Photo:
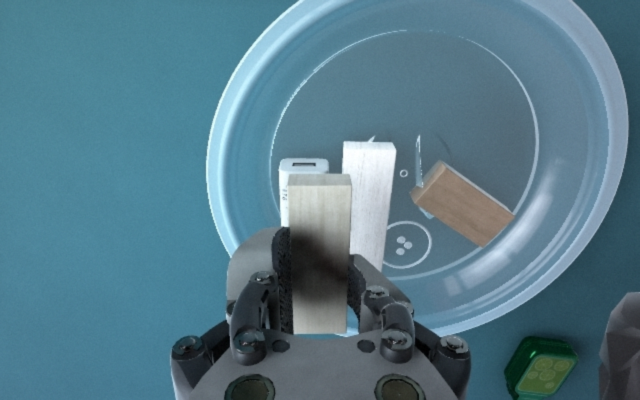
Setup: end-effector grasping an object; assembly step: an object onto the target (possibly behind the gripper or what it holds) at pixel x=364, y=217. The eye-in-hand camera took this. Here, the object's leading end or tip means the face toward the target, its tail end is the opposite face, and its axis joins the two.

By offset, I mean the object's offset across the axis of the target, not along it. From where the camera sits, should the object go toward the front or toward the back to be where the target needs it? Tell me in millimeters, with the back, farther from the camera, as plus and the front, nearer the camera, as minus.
+5 mm

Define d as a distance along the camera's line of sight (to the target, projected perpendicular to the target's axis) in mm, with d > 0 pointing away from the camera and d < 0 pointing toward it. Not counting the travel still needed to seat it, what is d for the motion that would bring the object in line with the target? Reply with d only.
5

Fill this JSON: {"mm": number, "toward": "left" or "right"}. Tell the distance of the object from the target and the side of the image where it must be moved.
{"mm": 29, "toward": "right"}

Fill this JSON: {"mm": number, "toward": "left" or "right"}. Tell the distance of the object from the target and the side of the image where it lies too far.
{"mm": 29, "toward": "left"}
